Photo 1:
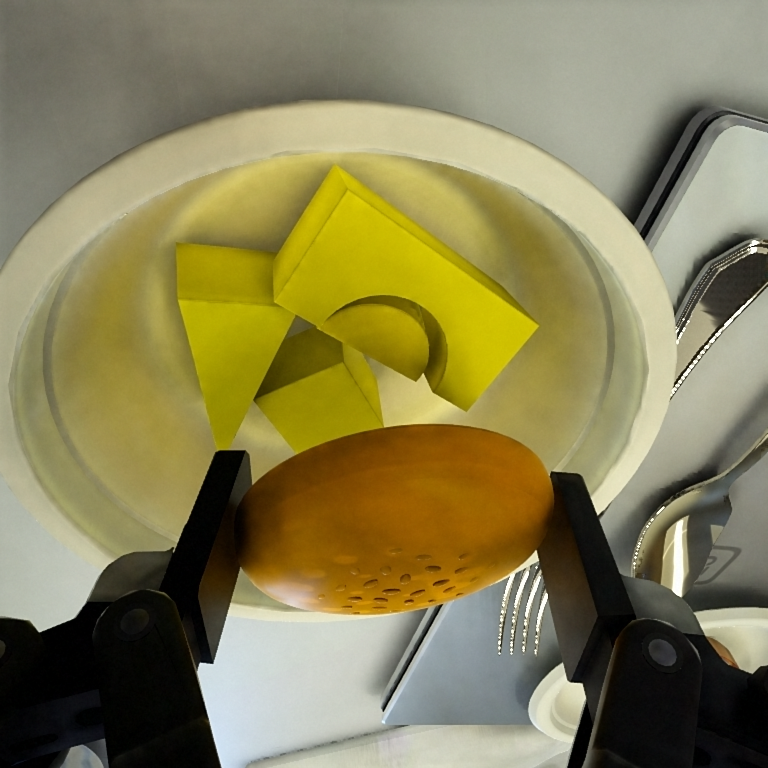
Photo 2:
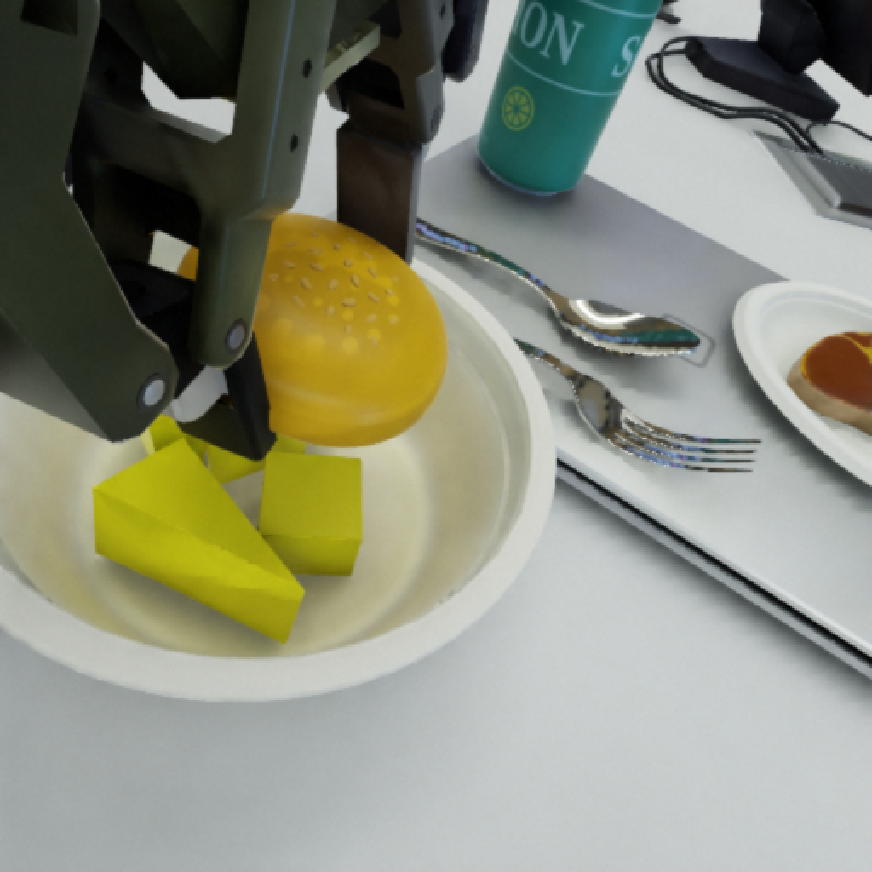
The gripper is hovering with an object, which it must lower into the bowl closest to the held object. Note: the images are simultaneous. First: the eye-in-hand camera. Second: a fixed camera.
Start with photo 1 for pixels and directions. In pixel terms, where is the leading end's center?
(392, 511)

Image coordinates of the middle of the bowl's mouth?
(346, 454)

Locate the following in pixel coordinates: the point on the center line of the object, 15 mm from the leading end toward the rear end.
(402, 575)

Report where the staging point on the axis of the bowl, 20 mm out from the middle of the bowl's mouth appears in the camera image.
(351, 523)

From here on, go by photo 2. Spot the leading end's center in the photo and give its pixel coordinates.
(317, 333)

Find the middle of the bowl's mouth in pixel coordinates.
(278, 384)

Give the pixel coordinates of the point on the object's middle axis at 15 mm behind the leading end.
(336, 290)

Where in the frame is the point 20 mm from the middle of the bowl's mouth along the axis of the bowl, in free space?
(282, 326)

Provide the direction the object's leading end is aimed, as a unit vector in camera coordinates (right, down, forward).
[-0.43, 0.55, 0.72]

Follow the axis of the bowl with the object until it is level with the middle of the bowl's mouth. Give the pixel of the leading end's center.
(313, 369)

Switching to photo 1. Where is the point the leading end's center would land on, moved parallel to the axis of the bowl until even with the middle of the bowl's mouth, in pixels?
(385, 466)

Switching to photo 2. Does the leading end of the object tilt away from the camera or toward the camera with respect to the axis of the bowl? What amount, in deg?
Away, 2.5 degrees

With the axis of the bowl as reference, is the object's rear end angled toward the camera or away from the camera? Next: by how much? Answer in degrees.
Toward, 2.5 degrees

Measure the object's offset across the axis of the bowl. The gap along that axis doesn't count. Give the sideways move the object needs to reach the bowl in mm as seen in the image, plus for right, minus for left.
-8.6 mm

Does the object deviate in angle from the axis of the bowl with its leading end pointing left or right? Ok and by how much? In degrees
Left, 11.1 degrees

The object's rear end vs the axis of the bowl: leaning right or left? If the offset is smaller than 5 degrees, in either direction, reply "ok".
Right

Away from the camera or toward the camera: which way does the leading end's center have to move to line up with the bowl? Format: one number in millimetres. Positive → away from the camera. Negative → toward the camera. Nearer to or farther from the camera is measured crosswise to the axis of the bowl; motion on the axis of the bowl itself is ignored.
-6.6

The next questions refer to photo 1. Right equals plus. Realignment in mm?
-9.1 mm

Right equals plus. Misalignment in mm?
9.1 mm
